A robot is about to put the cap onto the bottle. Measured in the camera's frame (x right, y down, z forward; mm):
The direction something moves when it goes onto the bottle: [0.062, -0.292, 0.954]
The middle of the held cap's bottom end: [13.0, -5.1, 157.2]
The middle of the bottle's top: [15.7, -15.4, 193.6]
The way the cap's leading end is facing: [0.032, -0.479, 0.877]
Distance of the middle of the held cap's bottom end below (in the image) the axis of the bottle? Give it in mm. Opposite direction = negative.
-1

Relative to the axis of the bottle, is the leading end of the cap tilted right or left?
left

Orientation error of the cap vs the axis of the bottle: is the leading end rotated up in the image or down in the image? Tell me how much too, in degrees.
up, 12 degrees
